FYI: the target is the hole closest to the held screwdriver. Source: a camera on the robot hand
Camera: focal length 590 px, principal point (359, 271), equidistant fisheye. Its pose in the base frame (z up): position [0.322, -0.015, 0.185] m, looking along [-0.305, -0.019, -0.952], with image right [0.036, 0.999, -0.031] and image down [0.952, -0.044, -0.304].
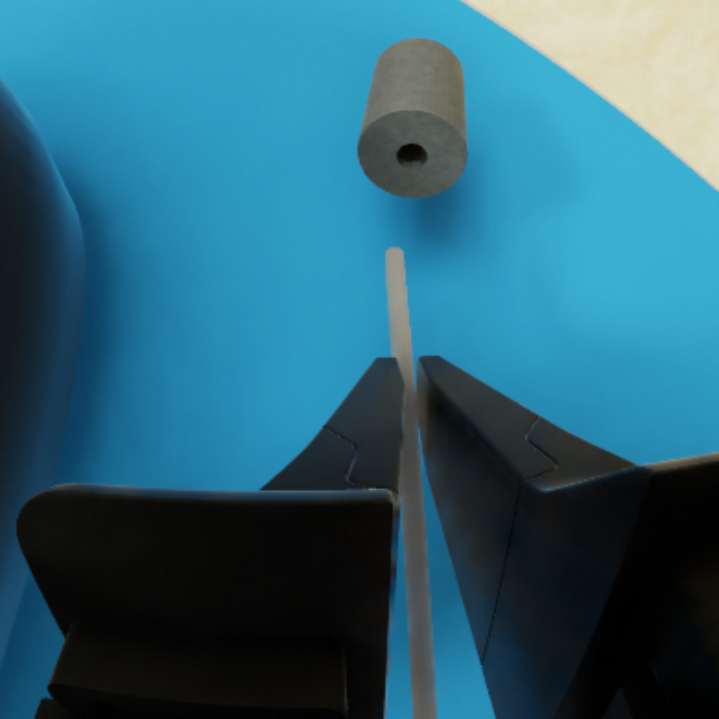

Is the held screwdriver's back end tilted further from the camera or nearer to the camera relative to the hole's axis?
Further

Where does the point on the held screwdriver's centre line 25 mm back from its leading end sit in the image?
(401, 352)

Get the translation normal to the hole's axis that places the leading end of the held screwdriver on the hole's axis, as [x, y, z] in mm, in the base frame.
[-3.2, 2.7, 7.6]

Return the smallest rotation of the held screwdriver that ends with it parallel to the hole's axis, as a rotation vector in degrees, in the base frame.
[2, -11, -8]

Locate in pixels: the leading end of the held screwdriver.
(393, 251)

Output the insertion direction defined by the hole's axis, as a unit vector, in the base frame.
[-0.89, 0.14, -0.43]

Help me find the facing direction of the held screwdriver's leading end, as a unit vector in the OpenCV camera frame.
[-0.04, -0.84, 0.54]

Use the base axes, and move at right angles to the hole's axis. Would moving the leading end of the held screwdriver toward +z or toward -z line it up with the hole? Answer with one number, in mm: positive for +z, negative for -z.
8

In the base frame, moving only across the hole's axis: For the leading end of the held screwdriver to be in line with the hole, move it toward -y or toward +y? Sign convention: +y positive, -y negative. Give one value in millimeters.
3

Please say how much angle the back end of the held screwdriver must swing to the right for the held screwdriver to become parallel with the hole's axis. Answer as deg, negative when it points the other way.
-9

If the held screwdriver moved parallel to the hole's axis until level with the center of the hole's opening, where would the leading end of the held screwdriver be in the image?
(401, 181)

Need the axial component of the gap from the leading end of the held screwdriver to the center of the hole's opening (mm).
25

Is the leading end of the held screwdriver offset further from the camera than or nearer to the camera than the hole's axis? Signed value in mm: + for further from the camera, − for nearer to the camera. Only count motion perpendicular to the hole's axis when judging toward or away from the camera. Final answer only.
8
